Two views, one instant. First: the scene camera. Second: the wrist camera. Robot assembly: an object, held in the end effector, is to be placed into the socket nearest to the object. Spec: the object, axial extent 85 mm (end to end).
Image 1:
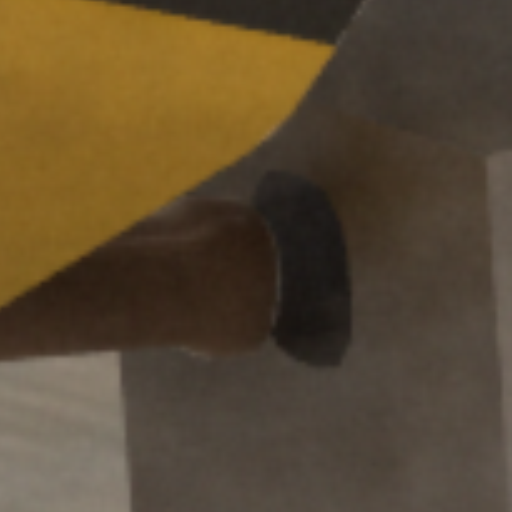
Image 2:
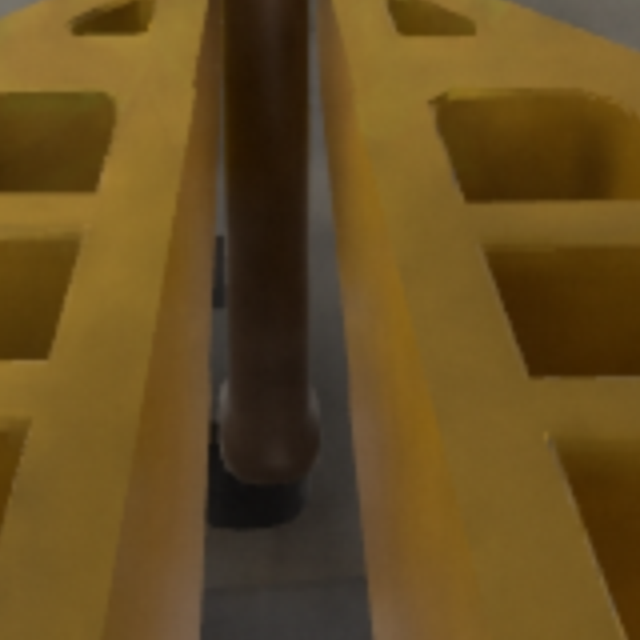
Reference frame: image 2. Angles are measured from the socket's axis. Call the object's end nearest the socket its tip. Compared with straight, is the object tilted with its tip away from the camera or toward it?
It's tilted with its tip away from the camera.

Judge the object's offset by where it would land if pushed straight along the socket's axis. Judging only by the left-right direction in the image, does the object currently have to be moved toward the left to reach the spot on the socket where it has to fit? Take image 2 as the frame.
Yes
